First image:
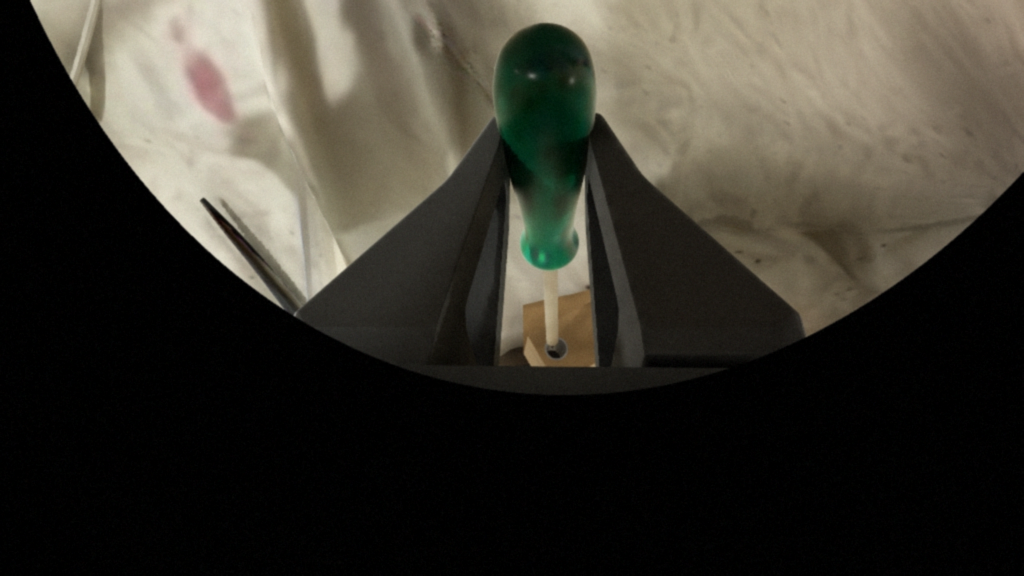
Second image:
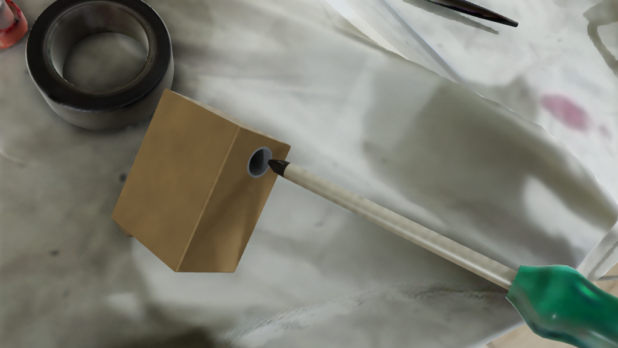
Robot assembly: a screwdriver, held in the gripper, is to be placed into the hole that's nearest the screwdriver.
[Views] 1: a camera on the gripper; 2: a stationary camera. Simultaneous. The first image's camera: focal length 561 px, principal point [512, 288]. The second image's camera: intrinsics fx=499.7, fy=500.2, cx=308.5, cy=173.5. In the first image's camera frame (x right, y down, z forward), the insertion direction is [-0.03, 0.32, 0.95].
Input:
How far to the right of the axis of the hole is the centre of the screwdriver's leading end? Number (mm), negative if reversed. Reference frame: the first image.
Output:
-2
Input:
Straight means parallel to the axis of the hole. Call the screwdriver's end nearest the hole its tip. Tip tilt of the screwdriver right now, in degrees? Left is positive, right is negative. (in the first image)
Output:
-6°
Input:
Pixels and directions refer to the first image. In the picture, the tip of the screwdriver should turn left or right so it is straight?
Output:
left
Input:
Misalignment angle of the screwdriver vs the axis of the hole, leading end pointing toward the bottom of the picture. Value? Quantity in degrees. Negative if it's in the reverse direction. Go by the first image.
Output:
9
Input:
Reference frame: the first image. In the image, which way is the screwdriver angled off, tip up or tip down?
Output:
Tip down
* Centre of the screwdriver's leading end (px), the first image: [552, 346]
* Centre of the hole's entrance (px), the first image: [556, 348]
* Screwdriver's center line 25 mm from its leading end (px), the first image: [551, 322]
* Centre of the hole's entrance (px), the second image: [260, 162]
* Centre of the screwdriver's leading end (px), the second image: [269, 161]
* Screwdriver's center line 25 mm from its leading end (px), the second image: [342, 197]
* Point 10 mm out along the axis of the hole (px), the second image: [284, 175]
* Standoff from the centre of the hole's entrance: 2 mm
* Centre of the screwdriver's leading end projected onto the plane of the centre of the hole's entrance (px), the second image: [264, 158]
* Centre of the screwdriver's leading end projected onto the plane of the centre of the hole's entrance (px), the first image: [552, 347]
